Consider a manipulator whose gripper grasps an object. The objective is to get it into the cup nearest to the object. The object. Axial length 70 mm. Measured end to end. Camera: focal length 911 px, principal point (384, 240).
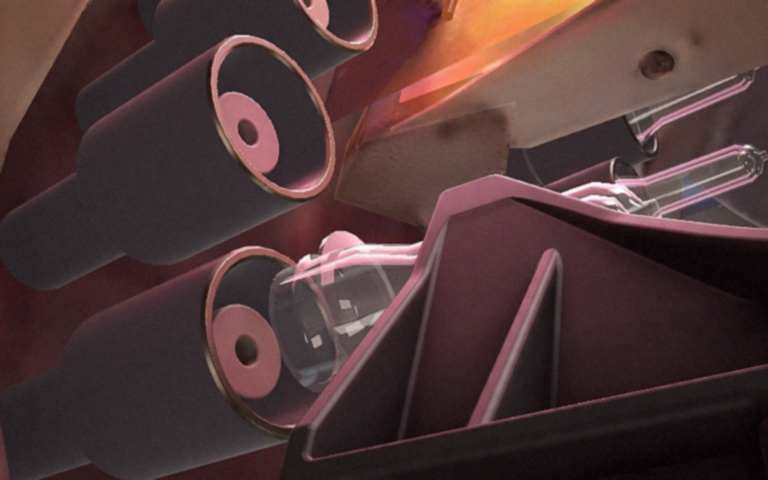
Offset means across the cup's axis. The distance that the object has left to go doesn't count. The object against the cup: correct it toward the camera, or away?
toward the camera
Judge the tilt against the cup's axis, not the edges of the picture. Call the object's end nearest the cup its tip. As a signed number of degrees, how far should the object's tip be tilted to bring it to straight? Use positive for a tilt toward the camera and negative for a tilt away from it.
-10°
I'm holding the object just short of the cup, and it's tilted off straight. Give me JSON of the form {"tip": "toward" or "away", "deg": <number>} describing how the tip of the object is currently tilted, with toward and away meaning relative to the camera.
{"tip": "toward", "deg": 10}
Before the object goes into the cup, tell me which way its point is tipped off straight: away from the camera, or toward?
Toward
